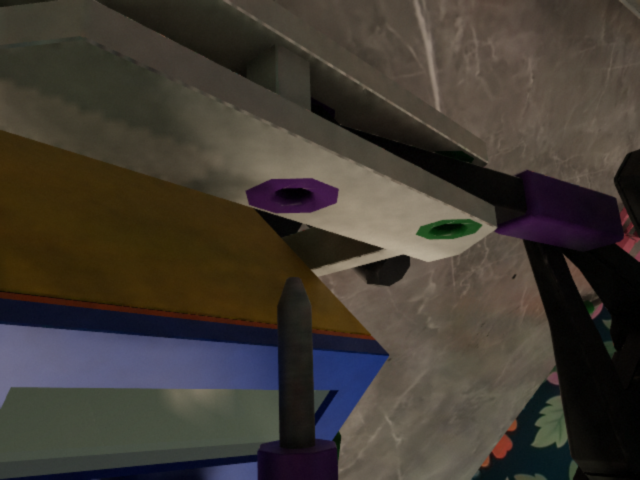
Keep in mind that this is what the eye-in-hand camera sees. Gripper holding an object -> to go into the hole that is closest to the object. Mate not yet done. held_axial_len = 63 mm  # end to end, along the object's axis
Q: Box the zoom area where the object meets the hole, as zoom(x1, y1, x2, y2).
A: zoom(120, 130, 450, 460)
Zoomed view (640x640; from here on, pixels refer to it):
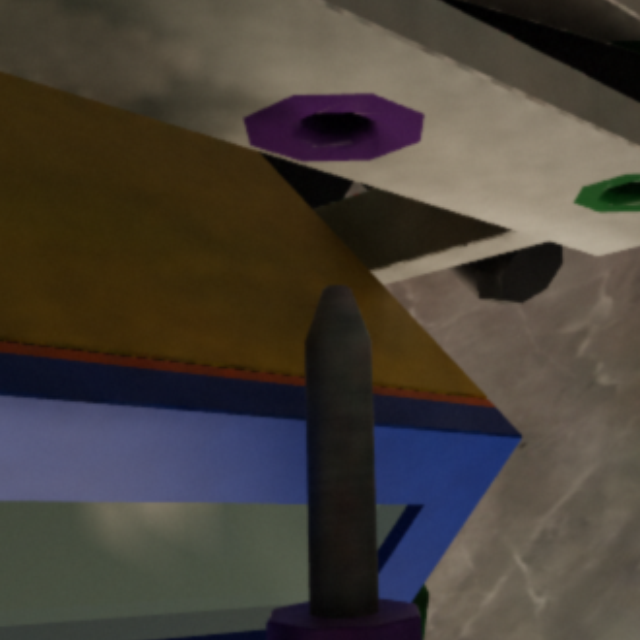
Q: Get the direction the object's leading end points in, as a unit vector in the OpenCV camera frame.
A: [-0.03, -0.98, 0.17]
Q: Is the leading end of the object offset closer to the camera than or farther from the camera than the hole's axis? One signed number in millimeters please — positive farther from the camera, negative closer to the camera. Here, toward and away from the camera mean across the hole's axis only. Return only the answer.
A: -1.8
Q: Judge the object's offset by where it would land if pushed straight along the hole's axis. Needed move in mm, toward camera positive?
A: -1.8 mm
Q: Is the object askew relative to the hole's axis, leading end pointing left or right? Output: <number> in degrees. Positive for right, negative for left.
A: 0
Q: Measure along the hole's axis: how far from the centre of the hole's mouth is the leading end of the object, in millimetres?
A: 16.0 mm
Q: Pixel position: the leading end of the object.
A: (336, 286)
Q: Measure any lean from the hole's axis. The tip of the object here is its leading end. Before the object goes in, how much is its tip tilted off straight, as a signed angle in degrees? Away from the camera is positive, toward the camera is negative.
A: -8°
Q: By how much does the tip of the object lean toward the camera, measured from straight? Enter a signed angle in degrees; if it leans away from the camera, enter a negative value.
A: 8°
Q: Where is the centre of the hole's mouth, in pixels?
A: (334, 130)
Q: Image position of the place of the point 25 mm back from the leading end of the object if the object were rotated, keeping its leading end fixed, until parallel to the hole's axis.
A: (342, 576)
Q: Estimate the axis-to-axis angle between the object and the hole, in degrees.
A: 8 degrees
